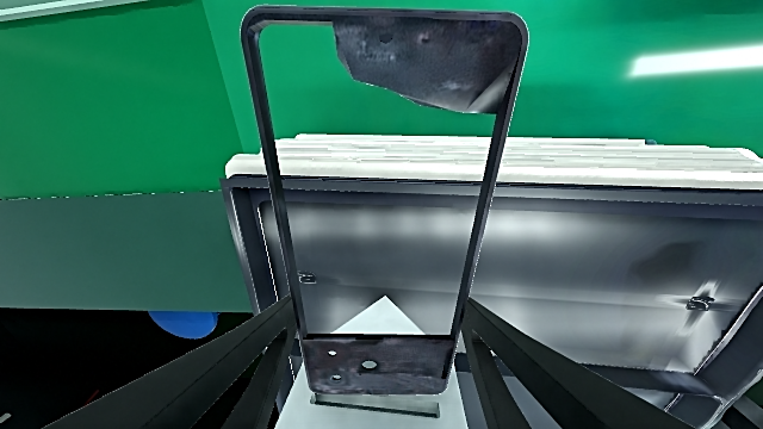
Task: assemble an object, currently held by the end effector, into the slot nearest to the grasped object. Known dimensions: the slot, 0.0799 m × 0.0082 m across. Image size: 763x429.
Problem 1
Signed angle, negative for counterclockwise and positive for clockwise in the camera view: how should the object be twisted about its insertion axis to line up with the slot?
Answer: 5°

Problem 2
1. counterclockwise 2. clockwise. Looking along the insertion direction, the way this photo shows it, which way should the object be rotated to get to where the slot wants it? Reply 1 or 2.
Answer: 2

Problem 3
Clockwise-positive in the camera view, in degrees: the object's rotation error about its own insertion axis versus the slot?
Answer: -5°

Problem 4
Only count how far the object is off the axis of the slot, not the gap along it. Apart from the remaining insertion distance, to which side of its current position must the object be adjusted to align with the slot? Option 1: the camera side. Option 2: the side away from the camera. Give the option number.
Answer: 2

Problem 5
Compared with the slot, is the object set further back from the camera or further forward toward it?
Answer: Further forward

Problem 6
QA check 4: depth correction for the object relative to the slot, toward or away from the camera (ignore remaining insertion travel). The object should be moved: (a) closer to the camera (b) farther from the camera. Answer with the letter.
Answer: b

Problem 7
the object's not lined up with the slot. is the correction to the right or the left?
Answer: to the left

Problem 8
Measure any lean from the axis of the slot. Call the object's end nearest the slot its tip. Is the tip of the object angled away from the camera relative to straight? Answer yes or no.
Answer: yes

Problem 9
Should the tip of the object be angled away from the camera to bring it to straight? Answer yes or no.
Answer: no

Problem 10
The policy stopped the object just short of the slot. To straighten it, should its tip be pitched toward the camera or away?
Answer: Its tip should be pitched toward the camera.
